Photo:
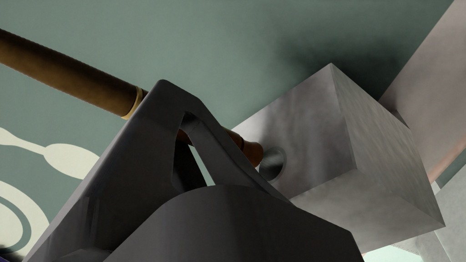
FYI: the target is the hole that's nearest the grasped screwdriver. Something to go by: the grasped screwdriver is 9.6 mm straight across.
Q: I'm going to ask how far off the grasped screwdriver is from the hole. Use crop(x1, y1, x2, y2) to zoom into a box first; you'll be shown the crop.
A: crop(220, 120, 320, 220)
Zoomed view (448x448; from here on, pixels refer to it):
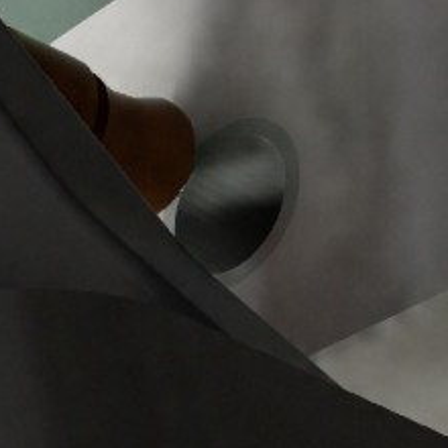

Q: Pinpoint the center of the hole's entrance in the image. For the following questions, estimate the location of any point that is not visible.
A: [228, 203]

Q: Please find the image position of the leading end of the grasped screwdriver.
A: [153, 162]

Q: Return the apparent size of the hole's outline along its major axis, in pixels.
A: 150 px

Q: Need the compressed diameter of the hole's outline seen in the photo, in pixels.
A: 97 px

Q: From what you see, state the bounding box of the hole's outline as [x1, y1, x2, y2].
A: [174, 134, 285, 274]

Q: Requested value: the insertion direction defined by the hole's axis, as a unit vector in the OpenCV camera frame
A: [0.73, 0.41, 0.55]

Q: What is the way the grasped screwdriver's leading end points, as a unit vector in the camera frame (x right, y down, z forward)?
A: [0.72, 0.34, 0.60]

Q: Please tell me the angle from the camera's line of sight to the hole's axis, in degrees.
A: 50°

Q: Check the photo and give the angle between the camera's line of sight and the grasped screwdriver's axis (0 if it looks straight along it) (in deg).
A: 49°

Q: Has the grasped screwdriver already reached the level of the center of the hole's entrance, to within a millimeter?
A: no

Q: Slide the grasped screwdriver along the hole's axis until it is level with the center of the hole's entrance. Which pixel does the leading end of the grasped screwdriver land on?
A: [190, 182]

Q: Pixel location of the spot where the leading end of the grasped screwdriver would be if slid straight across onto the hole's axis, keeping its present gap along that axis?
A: [190, 183]

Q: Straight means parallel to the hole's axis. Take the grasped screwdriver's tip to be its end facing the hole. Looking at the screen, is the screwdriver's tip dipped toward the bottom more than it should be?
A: No

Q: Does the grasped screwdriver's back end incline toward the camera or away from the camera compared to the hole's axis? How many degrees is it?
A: toward, 4°

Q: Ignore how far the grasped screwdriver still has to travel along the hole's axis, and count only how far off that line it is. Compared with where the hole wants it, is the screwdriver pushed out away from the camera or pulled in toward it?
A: Pushed out

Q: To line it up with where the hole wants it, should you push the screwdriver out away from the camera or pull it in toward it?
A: Pull in

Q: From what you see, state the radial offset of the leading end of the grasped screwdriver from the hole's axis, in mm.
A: 5.2 mm
